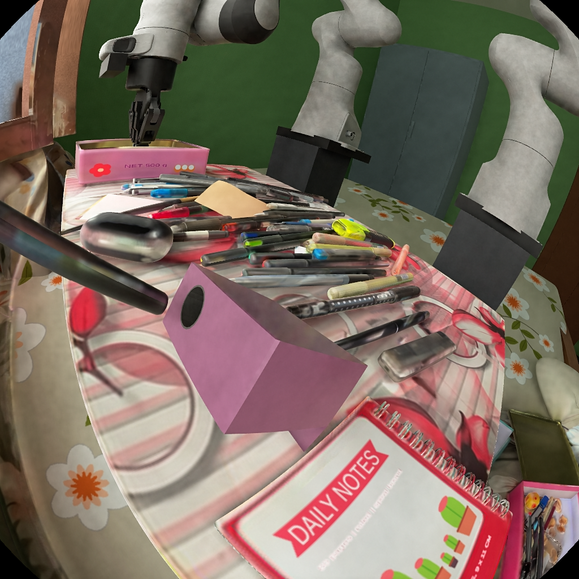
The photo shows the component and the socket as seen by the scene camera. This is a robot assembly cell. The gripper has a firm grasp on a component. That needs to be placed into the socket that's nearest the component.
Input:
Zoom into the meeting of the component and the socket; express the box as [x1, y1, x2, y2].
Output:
[40, 230, 220, 410]
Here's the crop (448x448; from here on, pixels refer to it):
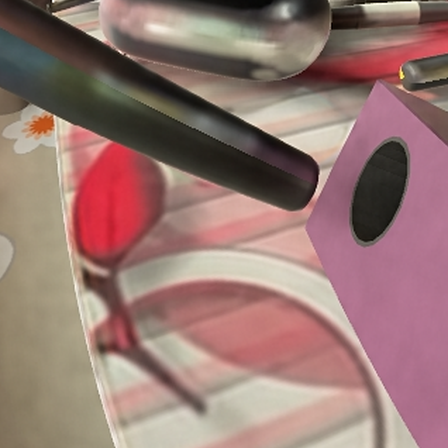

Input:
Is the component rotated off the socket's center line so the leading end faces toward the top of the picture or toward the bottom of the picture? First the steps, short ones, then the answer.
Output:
Leading end at (309, 188)
30 mm back along its center line: (85, 81)
If it were straight, that would be at (79, 96)
The difference has a component of 15.1 px toward the top of the picture
At about 9.54 px/mm, that's 15.1 / 9.54 = 1.6 mm
Its rear end leans asin(1.6 / 30) = 3° that way, so its leading end points toward the bottom of the picture
So: down

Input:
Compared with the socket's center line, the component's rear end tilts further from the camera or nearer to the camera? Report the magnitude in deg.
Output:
nearer, 1°

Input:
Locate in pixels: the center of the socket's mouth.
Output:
(378, 190)

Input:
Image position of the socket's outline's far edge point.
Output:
(357, 184)

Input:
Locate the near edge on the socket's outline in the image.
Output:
(401, 198)

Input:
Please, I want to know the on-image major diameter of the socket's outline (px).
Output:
105 px

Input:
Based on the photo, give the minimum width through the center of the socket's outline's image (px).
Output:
46 px

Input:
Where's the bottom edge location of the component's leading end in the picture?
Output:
(299, 215)

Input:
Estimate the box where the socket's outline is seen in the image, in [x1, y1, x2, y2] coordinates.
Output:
[352, 141, 407, 241]

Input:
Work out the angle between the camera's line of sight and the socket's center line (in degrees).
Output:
64°

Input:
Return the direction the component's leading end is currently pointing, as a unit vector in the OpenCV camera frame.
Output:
[0.61, 0.39, 0.69]

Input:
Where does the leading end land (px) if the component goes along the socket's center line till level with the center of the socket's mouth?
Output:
(366, 208)
